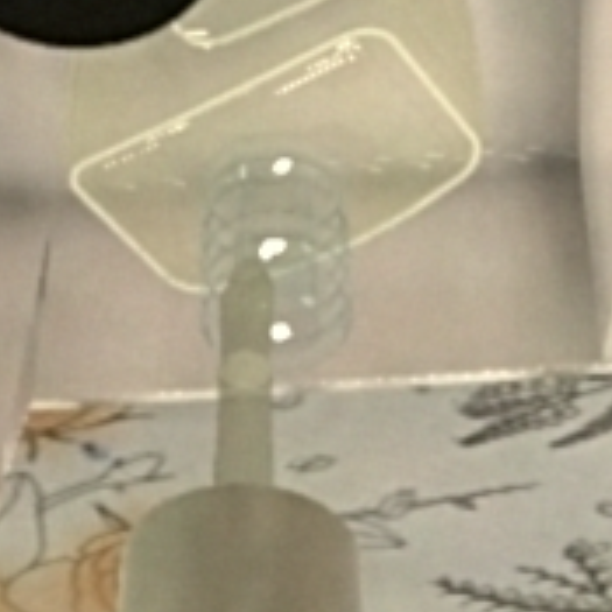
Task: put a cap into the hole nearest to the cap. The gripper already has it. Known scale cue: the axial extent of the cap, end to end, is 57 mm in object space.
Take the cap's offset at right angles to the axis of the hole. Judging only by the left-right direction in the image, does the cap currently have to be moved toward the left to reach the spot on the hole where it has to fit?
No
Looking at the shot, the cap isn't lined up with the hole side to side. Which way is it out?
Left
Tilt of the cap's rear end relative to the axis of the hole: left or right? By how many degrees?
1 degree left
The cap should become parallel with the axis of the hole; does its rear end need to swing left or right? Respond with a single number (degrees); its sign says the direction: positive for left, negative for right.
-1
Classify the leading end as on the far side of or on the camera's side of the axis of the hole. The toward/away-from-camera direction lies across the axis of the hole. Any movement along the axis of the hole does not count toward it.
Camera's side
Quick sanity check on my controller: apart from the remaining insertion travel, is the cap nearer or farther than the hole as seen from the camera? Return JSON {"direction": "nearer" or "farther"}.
{"direction": "nearer"}
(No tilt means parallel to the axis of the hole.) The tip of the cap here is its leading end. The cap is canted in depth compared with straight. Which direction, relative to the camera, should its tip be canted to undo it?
Toward the camera
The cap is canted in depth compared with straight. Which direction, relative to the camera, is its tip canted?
Away from the camera
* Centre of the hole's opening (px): (277, 330)
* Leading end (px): (247, 269)
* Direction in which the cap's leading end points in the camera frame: [0.01, -0.69, 0.73]
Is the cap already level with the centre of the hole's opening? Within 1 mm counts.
Yes
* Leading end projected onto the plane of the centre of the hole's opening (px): (247, 265)
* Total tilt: 4 degrees
